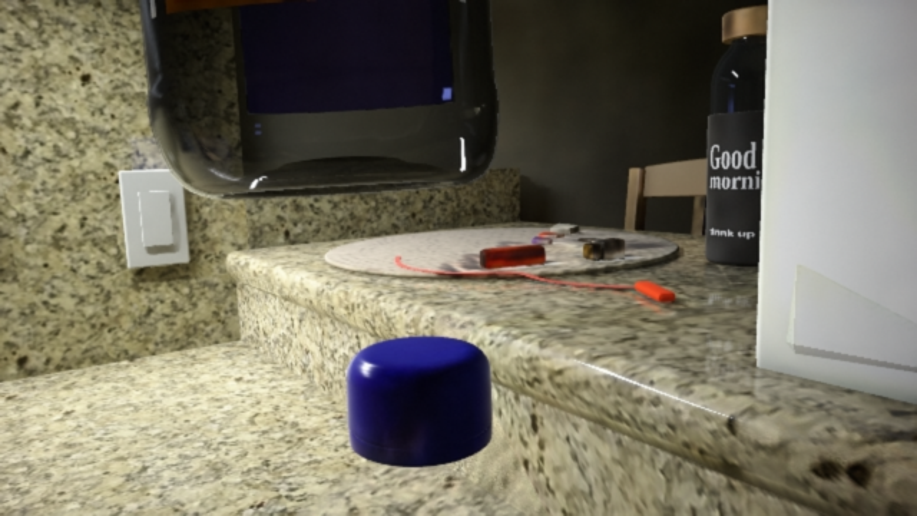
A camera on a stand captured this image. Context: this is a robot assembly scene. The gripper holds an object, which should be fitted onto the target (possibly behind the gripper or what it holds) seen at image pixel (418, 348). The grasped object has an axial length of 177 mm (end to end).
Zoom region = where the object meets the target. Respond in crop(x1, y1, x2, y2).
crop(180, 0, 670, 490)
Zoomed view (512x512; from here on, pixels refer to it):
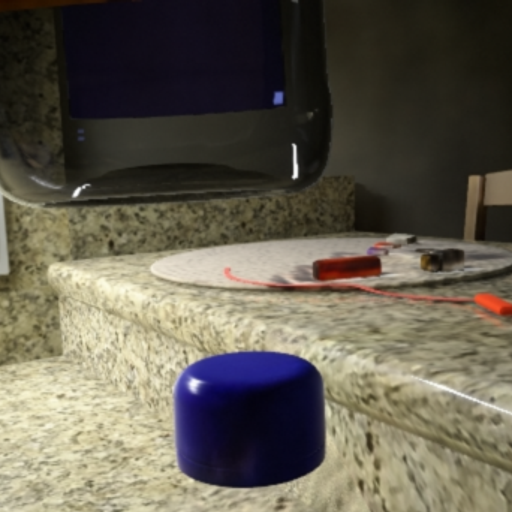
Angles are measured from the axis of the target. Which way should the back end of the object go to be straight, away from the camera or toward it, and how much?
Toward the camera, 4 degrees.
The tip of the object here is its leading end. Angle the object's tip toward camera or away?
away
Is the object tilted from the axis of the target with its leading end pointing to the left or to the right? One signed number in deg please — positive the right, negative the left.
1
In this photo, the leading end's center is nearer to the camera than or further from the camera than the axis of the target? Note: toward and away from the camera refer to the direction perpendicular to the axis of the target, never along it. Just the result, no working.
Nearer
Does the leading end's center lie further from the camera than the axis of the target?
No
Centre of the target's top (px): x=248, y=364
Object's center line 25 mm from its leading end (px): x=161, y=64
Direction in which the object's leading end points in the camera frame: [0.06, 1.00, 0.07]
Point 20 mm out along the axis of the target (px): x=244, y=266
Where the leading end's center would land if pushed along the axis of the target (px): x=180, y=376
